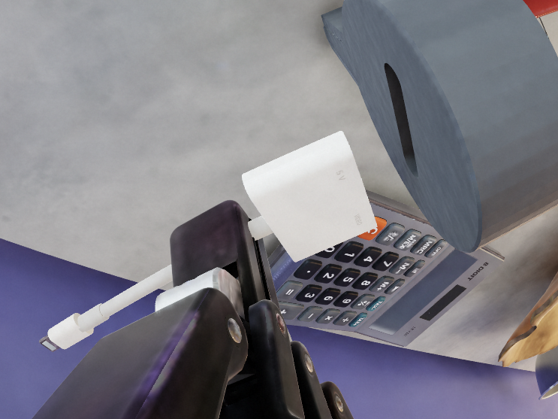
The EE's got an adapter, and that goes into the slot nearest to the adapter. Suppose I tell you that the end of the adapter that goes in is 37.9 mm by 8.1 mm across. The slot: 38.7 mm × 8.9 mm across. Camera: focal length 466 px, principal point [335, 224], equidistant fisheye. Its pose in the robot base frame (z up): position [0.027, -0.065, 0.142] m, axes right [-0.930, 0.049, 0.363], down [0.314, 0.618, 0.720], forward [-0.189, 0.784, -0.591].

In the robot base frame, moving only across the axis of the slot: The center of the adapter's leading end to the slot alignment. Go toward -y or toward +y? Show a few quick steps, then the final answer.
Move toward the bottom of the picture ≈ -9.0 mm, along [-0.14, 0.65, 0.75]
Move away from the viewer ≈ -3.3 mm, along [-0.15, 0.73, -0.66]
y: -9.0 × 0.65 + -3.3 × 0.73 = -8.3 mm
So: -y
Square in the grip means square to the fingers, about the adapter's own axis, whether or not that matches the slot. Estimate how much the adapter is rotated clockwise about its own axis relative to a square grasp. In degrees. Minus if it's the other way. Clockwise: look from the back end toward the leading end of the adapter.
4
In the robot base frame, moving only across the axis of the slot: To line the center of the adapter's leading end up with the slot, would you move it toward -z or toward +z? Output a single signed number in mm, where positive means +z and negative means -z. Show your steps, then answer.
Move toward the bottom of the picture ≈ -9.0 mm, along [-0.14, 0.65, 0.75]
Move away from the viewer ≈ -3.3 mm, along [-0.15, 0.73, -0.66]
z: -9.0 × 0.75 + -3.3 × -0.66 = -4.6 mm
So: -4.6
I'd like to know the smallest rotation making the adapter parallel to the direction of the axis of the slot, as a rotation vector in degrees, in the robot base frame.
[1, -4, -1]
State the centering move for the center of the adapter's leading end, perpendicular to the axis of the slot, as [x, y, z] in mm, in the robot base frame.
[1.7, -8.2, -4.5]
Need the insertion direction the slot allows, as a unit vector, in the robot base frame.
[-0.98, -0.21, 0.00]
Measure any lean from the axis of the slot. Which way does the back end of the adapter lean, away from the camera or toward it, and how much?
Away from the camera, 3 degrees.
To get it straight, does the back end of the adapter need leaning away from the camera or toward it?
Toward the camera
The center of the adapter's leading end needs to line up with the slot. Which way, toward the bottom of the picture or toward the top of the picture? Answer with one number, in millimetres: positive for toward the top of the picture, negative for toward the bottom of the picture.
9.0
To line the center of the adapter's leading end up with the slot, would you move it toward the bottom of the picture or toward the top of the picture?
up
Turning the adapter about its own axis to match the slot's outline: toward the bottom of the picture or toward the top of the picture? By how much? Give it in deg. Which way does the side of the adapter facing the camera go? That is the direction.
up, 3°
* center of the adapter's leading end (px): [361, 183]
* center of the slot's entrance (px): [402, 125]
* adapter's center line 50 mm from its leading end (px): [191, 257]
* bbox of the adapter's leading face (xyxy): [339, 124, 379, 231]
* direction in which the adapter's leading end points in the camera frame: [0.92, -0.40, -0.03]
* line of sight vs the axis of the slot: 76°
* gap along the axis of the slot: 15.9 mm
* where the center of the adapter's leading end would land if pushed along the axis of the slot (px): [414, 157]
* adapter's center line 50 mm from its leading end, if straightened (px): [192, 265]
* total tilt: 4°
